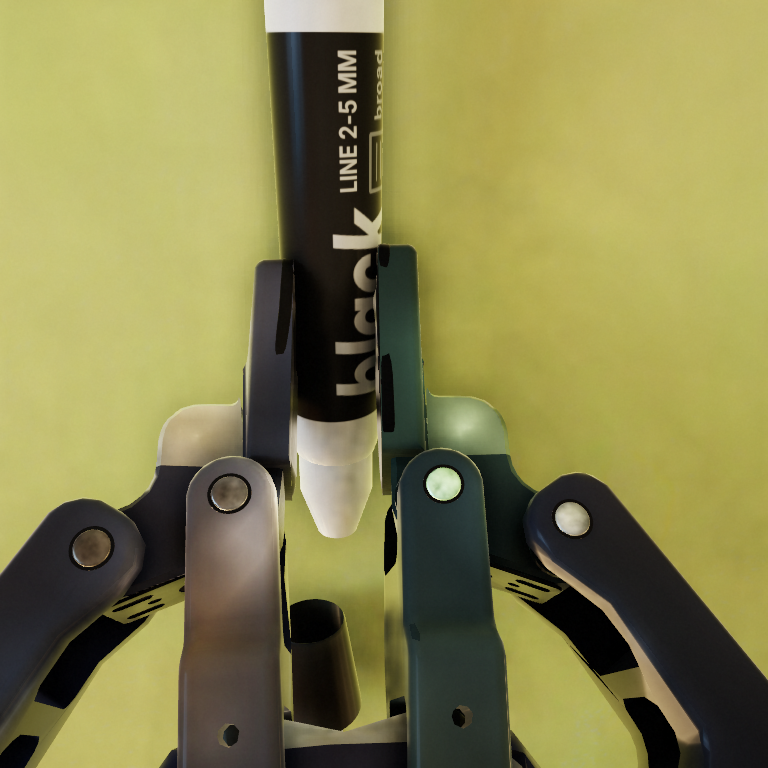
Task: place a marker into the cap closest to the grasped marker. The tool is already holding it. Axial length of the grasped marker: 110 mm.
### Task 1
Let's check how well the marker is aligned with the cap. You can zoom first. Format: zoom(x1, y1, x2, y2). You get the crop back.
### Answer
zoom(140, 358, 550, 768)
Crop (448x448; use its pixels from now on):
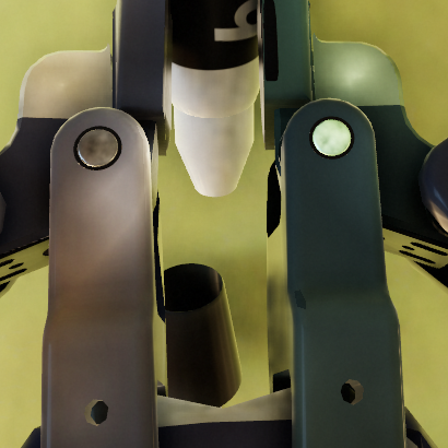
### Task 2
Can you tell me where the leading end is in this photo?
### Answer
[215, 184]
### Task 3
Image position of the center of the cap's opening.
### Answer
[185, 287]
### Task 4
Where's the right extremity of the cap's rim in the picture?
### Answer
[222, 282]
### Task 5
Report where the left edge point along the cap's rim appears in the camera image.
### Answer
[148, 293]
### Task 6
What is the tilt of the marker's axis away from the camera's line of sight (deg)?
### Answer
55.1
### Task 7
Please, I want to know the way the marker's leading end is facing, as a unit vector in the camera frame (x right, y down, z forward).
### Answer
[-0.01, 0.91, 0.41]
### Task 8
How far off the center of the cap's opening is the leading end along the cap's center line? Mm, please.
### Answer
23 mm
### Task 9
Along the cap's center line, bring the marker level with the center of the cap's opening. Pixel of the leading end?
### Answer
[225, 284]
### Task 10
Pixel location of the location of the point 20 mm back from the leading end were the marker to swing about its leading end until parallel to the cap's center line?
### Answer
[206, 88]
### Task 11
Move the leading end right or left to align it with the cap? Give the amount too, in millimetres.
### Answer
8 mm left
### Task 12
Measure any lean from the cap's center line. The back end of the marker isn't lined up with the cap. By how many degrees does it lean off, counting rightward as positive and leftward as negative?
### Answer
+3.3°
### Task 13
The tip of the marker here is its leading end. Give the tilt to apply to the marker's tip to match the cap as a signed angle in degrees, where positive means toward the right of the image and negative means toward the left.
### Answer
+3.3°
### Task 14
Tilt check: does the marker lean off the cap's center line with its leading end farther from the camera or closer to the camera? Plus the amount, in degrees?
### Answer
3.9 deg farther
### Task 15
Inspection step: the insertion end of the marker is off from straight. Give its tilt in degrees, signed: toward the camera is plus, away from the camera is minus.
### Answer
-3.9°
